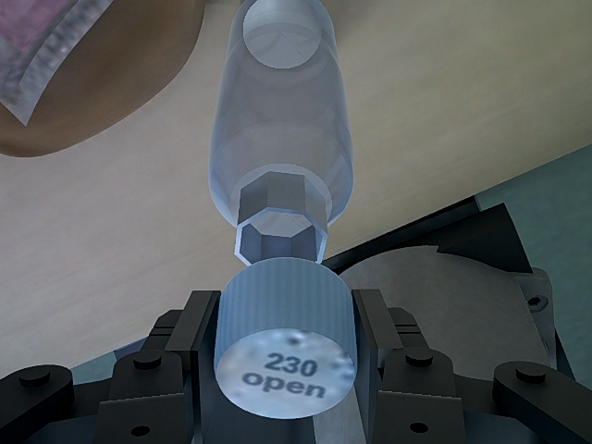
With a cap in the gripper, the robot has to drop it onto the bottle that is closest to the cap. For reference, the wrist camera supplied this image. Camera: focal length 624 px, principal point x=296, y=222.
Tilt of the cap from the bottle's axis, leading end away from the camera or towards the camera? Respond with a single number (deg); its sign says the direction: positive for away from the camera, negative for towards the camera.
1

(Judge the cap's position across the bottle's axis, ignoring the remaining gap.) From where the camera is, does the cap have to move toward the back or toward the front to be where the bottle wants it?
back

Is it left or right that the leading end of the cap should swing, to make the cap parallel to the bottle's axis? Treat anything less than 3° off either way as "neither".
neither

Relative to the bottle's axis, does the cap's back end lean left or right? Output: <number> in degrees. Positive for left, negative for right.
1

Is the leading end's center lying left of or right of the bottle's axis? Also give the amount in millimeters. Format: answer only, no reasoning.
2 mm right

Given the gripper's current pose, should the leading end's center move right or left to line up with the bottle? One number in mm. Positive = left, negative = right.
2
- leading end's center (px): x=286, y=306
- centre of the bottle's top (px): x=280, y=244
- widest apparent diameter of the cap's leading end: 134 px
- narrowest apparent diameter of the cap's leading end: 96 px
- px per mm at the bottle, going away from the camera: 2.6
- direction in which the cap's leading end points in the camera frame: [0.00, -0.60, 0.80]
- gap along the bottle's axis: 30 mm
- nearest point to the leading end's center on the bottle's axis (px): x=280, y=320
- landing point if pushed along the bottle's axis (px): x=286, y=231
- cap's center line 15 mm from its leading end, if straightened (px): x=286, y=352
